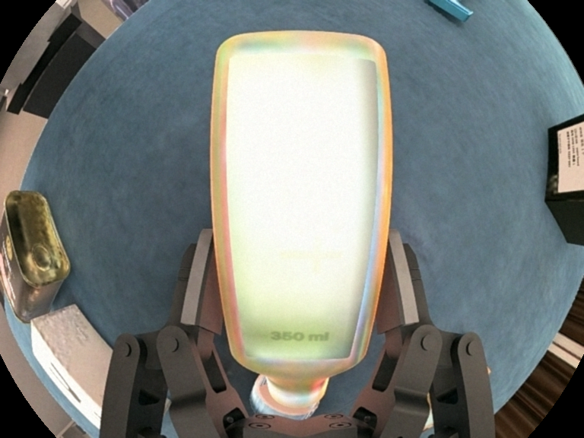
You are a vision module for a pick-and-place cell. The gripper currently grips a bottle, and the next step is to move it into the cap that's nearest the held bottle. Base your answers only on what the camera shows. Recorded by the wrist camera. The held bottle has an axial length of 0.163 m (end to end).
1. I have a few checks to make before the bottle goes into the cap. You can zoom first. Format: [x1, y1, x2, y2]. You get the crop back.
[130, 98, 470, 438]
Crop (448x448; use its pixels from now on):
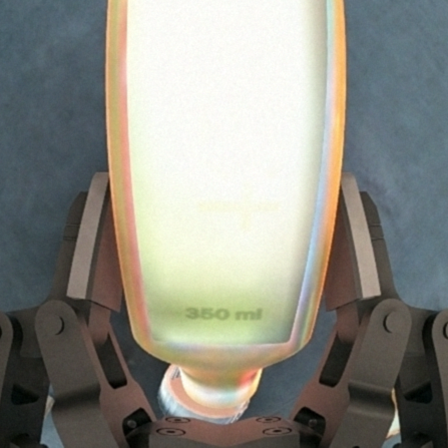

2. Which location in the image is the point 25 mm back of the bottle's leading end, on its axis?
[221, 343]

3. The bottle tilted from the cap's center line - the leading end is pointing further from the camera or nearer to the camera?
further

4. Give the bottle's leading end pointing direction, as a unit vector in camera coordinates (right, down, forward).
[0.00, 0.98, 0.20]

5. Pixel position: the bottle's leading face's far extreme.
[231, 353]

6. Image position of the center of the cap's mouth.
[209, 384]

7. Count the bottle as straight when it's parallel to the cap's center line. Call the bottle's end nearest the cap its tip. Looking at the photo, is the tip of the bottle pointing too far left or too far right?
It's pointing too far right.

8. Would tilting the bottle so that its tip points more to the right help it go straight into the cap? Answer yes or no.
no

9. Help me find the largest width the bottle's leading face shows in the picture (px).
76 px

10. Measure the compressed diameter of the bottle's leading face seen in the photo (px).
56 px

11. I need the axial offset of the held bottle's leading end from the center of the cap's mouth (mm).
7.5 mm

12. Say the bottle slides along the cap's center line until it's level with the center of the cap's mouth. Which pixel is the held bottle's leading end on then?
[214, 388]

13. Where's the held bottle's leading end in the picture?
[220, 378]

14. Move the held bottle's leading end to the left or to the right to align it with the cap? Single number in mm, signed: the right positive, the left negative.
-3.1

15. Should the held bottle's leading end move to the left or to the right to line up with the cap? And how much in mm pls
left, 3.1 mm

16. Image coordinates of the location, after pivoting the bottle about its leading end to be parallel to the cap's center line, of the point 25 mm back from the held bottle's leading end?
[241, 339]

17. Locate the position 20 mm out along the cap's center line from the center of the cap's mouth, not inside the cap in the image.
[224, 356]
